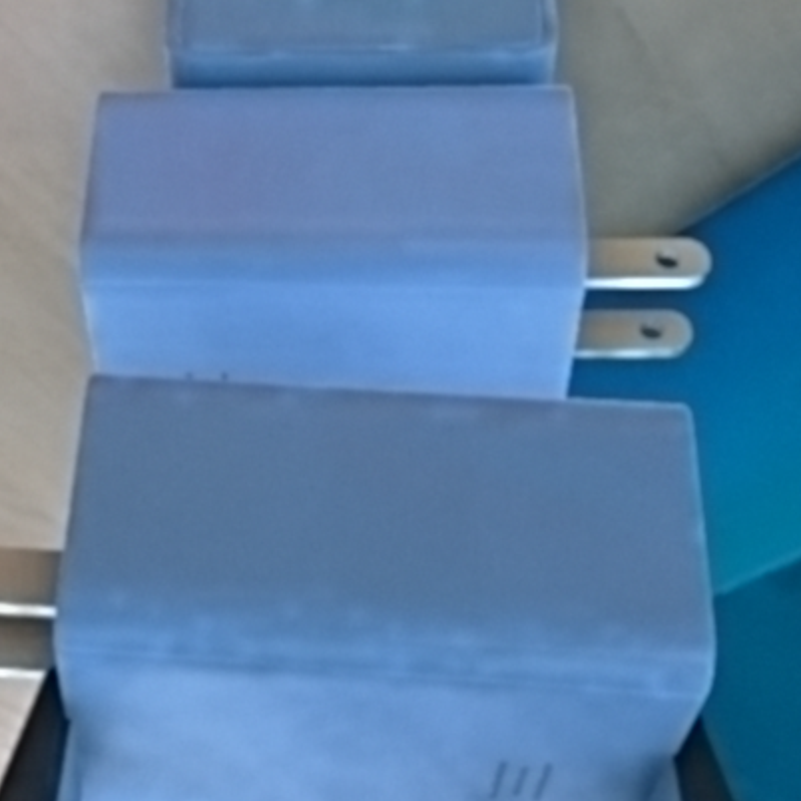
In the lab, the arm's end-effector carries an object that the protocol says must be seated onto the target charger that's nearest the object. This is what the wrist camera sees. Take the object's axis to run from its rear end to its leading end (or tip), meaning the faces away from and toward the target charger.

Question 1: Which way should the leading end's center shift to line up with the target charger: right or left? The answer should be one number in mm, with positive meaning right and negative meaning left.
-4.2
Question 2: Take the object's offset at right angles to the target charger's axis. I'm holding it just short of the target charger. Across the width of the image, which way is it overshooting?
To the right.
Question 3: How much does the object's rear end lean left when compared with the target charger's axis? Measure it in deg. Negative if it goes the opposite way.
1
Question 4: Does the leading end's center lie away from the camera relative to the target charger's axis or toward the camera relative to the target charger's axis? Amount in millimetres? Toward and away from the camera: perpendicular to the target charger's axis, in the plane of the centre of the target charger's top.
Toward, 13.8 mm
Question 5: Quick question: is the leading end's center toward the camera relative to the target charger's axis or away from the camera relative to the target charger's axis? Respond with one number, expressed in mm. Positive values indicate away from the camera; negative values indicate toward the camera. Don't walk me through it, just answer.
-13.8
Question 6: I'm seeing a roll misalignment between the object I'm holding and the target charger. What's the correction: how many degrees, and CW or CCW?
4° CCW
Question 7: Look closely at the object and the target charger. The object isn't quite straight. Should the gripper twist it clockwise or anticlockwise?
anticlockwise
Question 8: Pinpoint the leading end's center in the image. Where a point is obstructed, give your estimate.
(370,508)
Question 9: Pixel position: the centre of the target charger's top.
(331,394)
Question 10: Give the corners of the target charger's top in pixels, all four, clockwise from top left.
(74,271), (590,269), (550,500), (118,498)
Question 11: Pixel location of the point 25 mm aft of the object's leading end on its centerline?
(365,734)
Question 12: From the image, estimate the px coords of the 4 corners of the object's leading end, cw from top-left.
(90,360), (687,392), (598,628), (114,601)
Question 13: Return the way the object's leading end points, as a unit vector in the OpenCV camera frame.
[0.06, -0.83, 0.55]
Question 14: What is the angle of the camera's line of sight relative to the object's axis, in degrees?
56°
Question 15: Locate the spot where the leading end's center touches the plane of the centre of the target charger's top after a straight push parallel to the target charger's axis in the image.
(369,316)
